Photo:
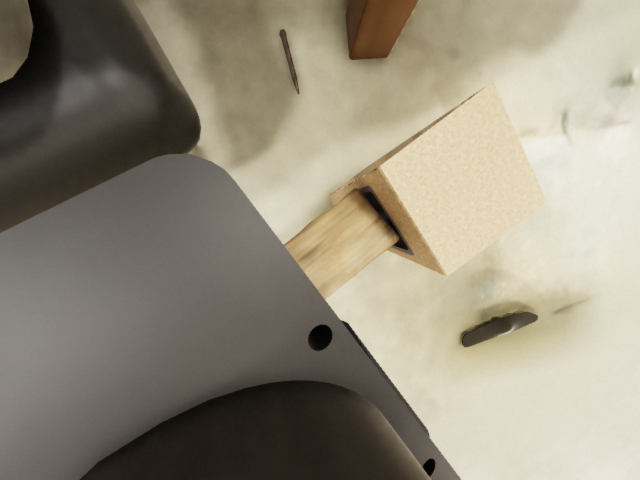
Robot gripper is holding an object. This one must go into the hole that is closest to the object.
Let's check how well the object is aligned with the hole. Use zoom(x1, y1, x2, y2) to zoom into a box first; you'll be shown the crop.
zoom(280, 120, 460, 300)
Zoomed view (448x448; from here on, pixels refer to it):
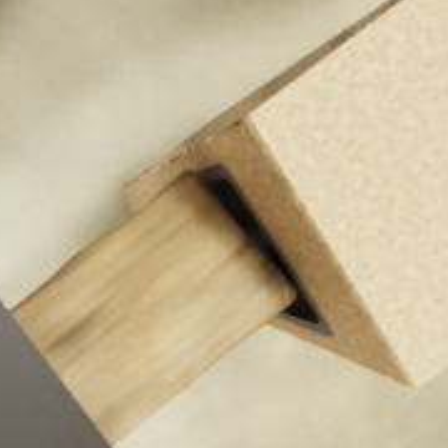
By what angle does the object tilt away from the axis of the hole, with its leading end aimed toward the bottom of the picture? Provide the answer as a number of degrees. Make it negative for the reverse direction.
-2
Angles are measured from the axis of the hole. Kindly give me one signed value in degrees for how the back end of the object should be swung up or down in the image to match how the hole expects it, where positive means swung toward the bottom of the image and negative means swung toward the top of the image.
-2°
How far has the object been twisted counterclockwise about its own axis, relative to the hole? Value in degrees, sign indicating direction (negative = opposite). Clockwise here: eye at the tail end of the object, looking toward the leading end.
15
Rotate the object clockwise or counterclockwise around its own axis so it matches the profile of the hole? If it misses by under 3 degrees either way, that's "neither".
Clockwise
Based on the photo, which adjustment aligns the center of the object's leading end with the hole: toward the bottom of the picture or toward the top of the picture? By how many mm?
Down, 4 mm
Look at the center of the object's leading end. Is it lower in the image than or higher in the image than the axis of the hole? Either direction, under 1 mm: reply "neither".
Higher
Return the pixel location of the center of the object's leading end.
x=229, y=243
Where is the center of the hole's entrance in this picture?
x=244, y=250
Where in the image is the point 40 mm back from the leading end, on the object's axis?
x=98, y=347
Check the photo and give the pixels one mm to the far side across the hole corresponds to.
1.3
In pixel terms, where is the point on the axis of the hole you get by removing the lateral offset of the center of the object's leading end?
x=237, y=256
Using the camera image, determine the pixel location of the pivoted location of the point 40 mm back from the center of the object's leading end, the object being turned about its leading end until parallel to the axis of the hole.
x=95, y=343
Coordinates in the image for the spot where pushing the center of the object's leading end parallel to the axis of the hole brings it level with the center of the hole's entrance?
x=236, y=237
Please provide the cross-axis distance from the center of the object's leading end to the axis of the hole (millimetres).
4 mm
